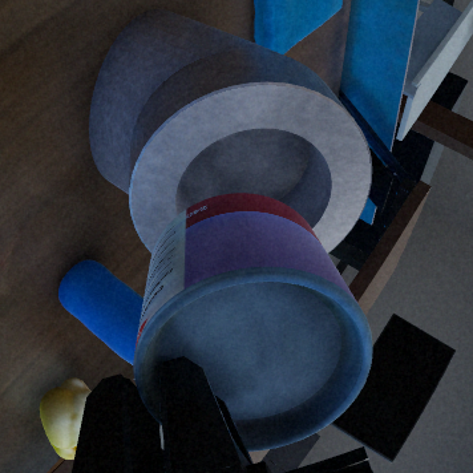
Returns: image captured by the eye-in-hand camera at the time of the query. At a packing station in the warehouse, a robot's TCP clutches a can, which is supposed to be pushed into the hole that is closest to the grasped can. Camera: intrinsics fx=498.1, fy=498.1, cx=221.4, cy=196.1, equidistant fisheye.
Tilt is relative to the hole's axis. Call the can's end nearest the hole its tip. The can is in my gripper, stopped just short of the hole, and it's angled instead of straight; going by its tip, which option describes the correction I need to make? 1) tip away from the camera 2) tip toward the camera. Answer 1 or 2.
2

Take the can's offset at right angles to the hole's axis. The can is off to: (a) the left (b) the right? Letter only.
a

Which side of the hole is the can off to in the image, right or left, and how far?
Left, 14.6 mm

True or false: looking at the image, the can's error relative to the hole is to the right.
False

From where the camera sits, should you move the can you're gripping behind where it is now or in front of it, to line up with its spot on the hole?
In front

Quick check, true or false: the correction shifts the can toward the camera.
True
